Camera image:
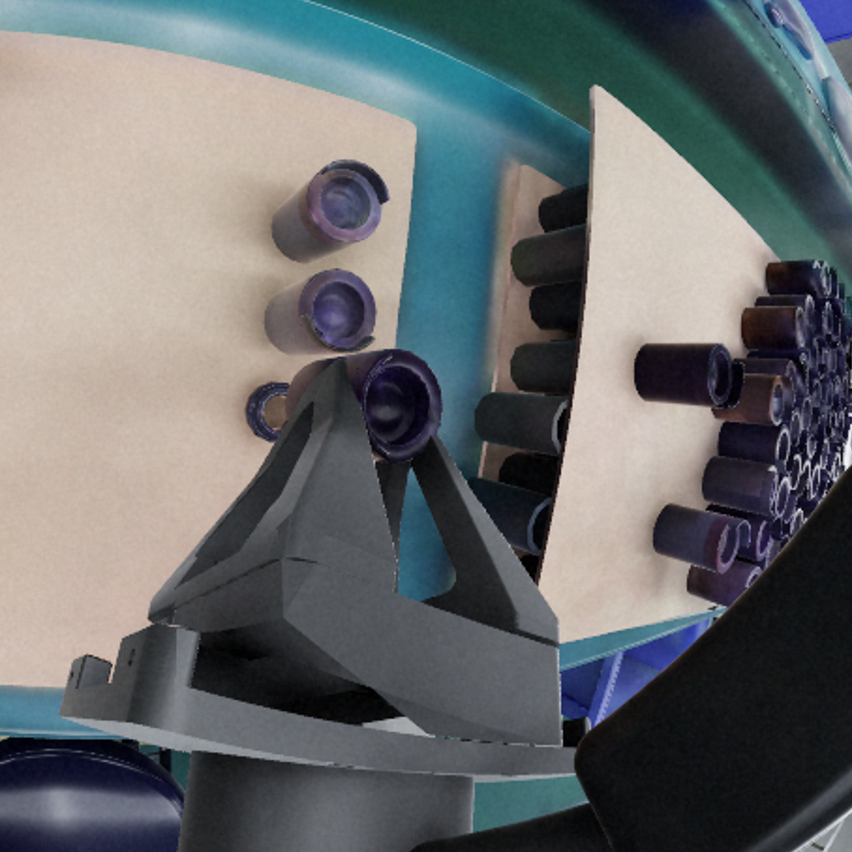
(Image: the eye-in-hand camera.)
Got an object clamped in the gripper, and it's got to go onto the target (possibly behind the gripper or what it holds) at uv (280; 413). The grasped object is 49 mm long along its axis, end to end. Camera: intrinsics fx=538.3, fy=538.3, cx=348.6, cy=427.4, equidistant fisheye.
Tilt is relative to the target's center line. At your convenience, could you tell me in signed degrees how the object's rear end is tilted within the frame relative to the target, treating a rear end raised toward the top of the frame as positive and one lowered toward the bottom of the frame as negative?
+4°

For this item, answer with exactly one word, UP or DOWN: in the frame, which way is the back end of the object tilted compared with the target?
UP

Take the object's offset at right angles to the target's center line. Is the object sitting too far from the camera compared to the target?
Yes

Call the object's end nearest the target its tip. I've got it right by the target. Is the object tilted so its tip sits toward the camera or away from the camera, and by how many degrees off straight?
Tip toward the camera, 2°

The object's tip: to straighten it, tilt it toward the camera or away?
Away, by 2°.

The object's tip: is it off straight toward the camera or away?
Toward, by 2°.

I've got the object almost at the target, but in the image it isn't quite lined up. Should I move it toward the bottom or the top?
bottom
